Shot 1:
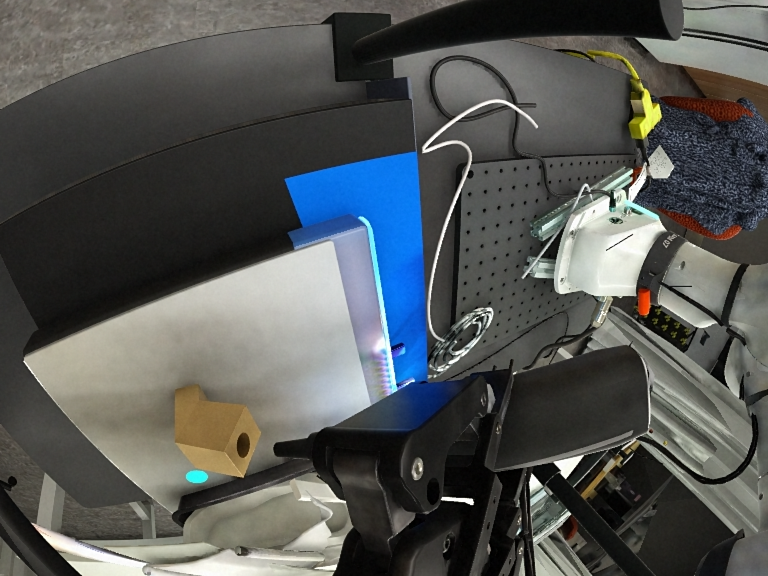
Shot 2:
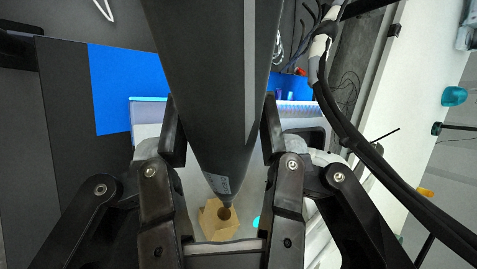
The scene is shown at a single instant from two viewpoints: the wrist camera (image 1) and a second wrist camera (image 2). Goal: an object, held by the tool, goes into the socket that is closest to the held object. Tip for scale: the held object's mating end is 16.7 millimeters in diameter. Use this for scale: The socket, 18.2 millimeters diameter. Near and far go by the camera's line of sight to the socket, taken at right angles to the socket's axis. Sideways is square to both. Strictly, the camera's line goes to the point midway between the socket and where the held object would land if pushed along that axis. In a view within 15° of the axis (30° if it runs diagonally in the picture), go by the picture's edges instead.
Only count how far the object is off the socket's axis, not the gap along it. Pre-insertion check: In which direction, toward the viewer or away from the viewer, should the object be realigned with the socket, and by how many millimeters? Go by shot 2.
Away from the viewer, 4 mm

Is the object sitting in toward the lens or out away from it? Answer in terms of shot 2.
in

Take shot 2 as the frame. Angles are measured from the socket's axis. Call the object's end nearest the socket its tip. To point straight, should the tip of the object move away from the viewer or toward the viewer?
toward

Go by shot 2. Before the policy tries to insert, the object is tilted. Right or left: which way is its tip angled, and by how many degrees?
Right, 10.0 degrees

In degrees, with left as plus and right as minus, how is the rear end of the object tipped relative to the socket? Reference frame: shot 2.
+10.0°

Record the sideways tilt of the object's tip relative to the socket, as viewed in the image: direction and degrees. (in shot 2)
Right, 10.0°
